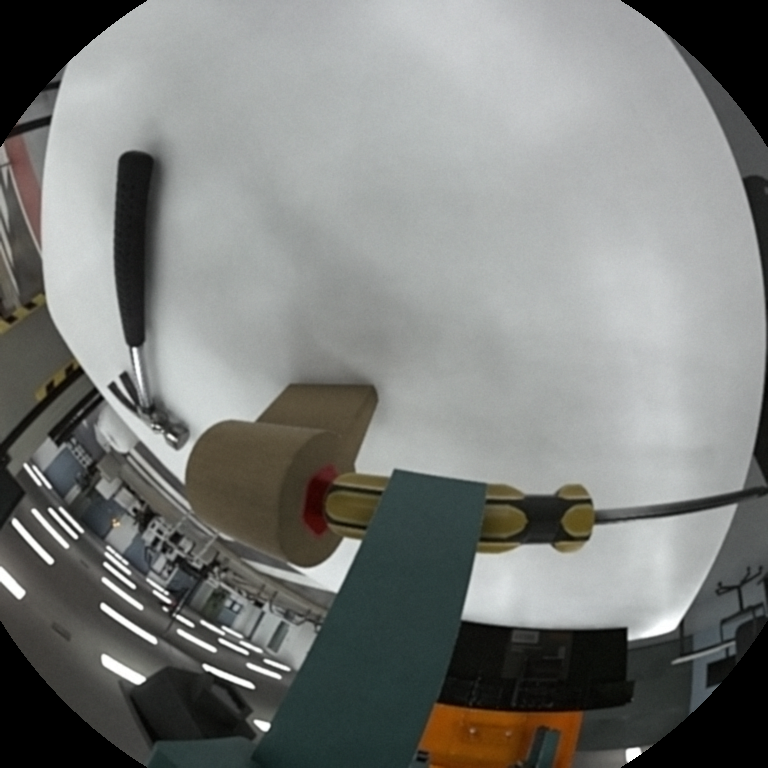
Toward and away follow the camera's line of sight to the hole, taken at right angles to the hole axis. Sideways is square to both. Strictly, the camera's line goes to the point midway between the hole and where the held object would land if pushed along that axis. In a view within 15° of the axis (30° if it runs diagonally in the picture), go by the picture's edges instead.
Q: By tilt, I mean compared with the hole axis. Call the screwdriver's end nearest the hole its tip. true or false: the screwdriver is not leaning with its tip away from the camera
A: true
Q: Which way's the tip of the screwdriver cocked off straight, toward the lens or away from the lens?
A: Toward
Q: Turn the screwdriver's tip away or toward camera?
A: away
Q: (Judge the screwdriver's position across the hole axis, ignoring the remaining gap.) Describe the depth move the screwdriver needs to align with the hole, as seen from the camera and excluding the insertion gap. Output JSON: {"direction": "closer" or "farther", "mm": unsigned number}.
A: {"direction": "farther", "mm": 8}
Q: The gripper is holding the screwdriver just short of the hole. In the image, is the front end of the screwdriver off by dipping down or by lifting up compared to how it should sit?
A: down
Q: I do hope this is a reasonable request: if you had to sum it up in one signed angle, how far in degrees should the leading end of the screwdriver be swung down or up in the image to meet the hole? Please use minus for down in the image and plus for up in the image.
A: +2.6°
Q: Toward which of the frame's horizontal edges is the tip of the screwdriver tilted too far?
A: Toward the bottom edge
